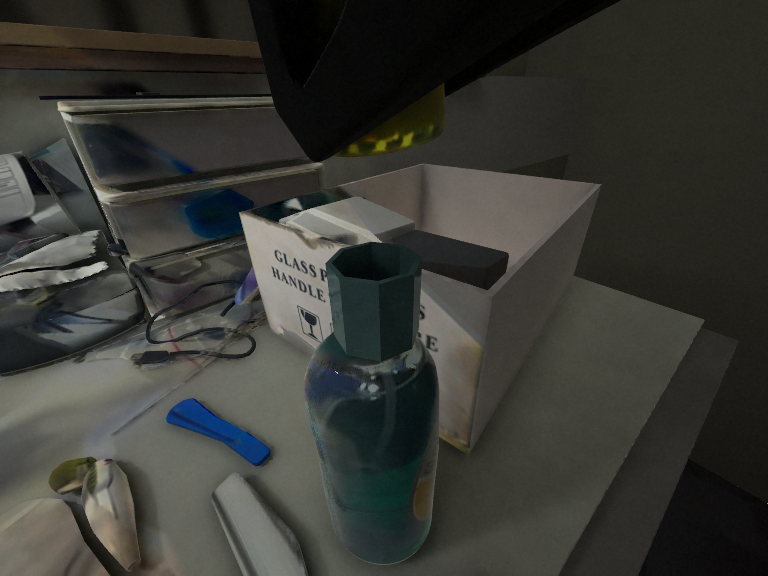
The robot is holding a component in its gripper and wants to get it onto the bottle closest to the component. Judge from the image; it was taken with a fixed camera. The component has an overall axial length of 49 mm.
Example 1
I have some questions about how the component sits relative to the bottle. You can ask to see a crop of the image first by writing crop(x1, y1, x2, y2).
crop(230, 0, 510, 280)
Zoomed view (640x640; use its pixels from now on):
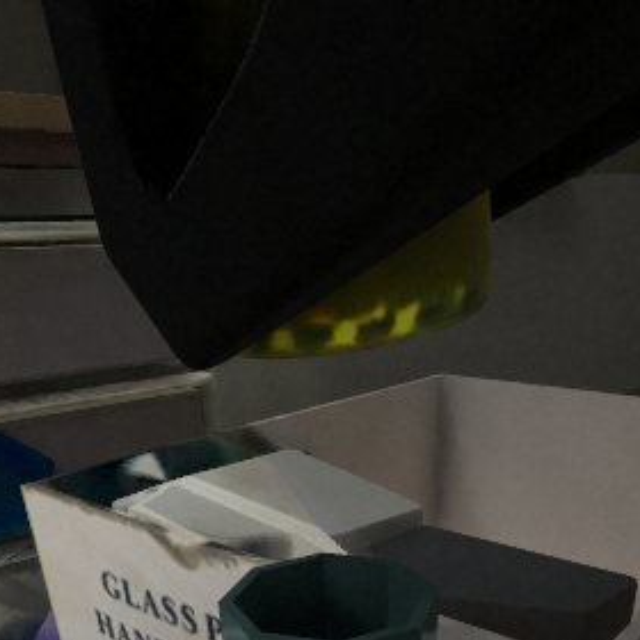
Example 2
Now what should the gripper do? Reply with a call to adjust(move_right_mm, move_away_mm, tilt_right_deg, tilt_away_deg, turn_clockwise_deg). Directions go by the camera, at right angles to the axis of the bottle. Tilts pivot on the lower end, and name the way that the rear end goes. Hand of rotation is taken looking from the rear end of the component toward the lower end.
adjust(-2.0, -6.9, 7, 5, 0)
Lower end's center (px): (341, 319)
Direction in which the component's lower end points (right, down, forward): [0.13, 0.81, 0.58]
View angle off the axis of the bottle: 64.3 degrees
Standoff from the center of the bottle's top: 26.3 mm
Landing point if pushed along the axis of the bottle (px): (347, 568)
